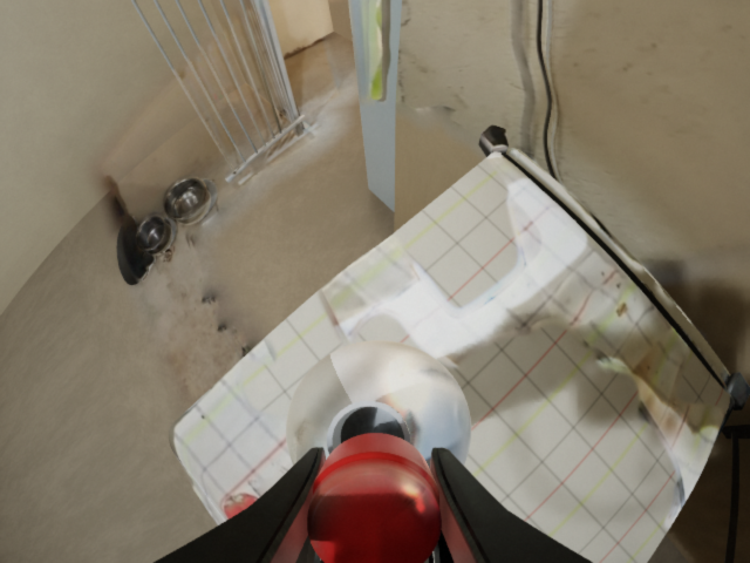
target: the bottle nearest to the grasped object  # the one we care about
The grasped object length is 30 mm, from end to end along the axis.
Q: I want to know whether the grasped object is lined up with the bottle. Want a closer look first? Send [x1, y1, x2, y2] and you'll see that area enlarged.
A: [220, 313, 470, 563]
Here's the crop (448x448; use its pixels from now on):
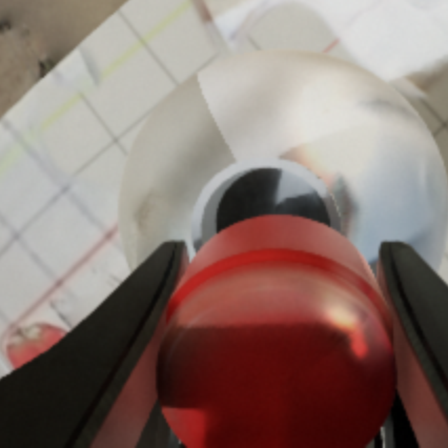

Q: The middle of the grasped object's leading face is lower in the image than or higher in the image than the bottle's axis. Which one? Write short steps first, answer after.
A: Leading end at [279, 304], bottle at [265, 230]
Gap along the axis ≈ 3.4 mm
Pushed straight on, it lands at [280, 300]
Its miss has a component of 70.2 px toward the bottom of the picture
Scale that way ≈ 6.45 px/mm
Offset = 70.2 / 6.45 = 10.9 mm
So: Lower

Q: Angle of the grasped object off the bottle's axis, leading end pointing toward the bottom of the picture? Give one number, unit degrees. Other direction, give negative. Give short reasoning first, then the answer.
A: Leading end at [279, 304]
30 mm back along its center line: [276, 393]
If it were straight, that would be at [258, 359]
The difference has a component of 33.9 px toward the bottom of the picture
At about 8.83 px/mm, that's 33.9 / 8.83 = 3.8 mm
Its back end leans asin(3.8 / 30) = 7° that way, so its leading end points toward the top of the picture
So: -7

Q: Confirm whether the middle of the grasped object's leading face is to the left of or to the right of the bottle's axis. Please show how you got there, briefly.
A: Leading end at [279, 304], bottle at [265, 230]
Gap along the axis ≈ 3.4 mm
Pushed straight on, it lands at [280, 300]
Its miss has a component of 15.5 px to the right
Scale that way ≈ 6.74 px/mm
Offset = 15.5 / 6.74 = 2.3 mm
So: Right

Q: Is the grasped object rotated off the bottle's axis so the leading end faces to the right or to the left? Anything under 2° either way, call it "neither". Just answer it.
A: Left

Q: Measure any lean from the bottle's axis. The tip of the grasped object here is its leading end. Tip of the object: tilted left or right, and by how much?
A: Left by 3°
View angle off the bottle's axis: 7°
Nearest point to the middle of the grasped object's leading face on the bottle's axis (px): [263, 232]
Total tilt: 8°
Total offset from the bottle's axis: 11.1 mm
